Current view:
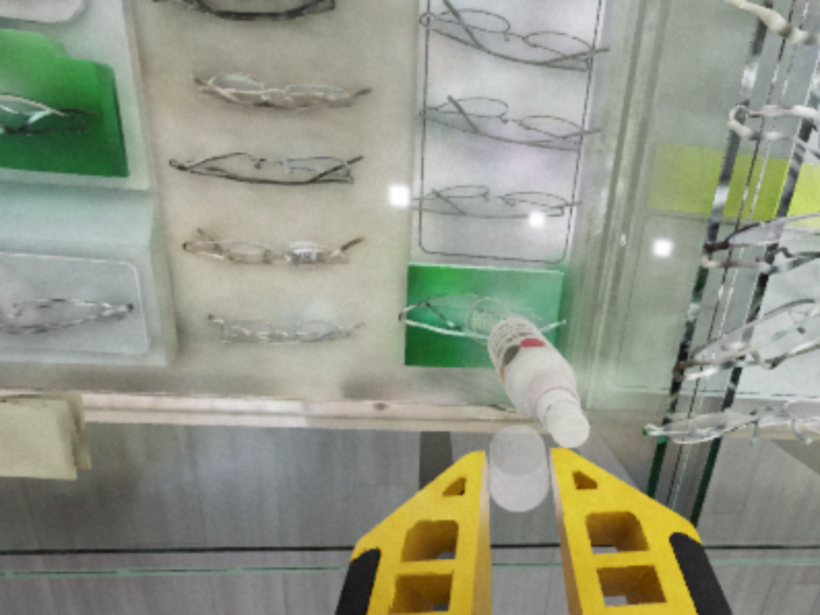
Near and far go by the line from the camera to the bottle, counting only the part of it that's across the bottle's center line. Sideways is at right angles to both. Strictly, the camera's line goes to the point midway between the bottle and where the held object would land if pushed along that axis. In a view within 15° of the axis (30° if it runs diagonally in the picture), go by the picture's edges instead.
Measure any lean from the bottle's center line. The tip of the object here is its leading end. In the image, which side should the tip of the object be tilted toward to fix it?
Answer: Left
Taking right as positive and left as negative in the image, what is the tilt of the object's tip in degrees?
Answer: 5°
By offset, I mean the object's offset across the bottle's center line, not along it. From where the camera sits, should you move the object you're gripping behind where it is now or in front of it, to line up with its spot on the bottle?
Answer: Behind
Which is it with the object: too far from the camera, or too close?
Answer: Too close to the camera, 11.8 mm.
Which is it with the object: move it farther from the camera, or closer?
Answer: Move it farther from the camera, 11.8 mm.
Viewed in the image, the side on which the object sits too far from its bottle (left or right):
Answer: Left
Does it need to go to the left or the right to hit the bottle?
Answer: right
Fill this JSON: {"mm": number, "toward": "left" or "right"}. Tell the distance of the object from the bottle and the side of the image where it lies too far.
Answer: {"mm": 18.0, "toward": "left"}
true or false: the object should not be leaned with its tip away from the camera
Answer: true
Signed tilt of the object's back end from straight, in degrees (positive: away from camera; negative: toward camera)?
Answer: -10°
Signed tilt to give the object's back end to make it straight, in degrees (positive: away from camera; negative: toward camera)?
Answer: +10°
